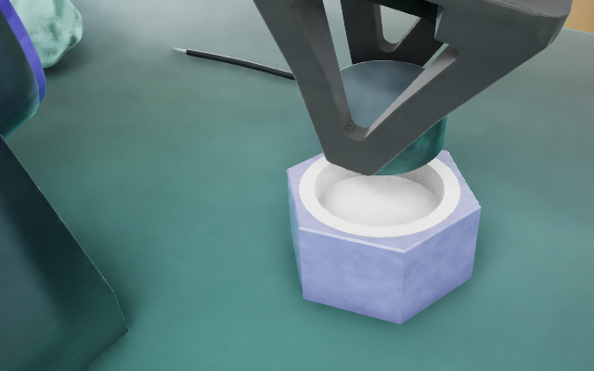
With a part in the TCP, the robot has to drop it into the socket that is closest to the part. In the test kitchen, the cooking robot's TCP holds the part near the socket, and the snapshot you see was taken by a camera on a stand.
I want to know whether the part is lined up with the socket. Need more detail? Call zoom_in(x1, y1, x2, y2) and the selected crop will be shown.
zoom_in(280, 60, 530, 310)
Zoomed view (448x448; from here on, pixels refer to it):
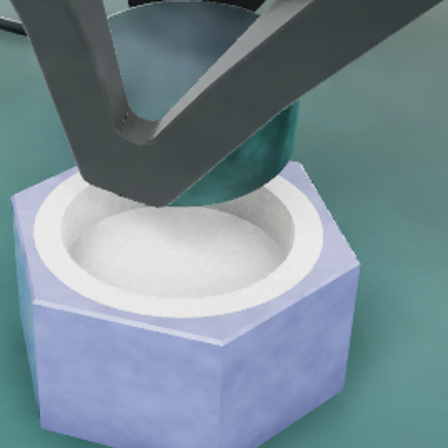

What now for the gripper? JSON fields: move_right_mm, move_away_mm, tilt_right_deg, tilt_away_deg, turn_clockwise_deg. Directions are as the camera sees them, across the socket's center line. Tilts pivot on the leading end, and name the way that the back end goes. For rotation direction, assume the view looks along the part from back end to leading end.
{"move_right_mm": -0.5, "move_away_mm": -10.6, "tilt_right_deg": 1, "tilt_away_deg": 7, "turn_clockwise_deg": 0}

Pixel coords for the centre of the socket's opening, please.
(176, 225)

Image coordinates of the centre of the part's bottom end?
(181, 134)

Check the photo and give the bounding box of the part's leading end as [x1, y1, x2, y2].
[69, 70, 295, 208]

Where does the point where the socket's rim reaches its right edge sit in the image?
(295, 228)

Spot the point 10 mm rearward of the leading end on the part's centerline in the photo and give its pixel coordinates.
(181, 86)

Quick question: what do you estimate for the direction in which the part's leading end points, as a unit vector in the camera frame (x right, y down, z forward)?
[0.09, 0.74, 0.67]

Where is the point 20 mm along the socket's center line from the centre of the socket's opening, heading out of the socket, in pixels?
(178, 123)

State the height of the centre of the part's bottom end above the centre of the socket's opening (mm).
12 mm

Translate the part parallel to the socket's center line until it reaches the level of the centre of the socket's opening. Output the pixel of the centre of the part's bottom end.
(180, 191)

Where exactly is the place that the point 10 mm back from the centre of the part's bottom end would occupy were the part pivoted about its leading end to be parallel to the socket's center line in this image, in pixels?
(182, 82)
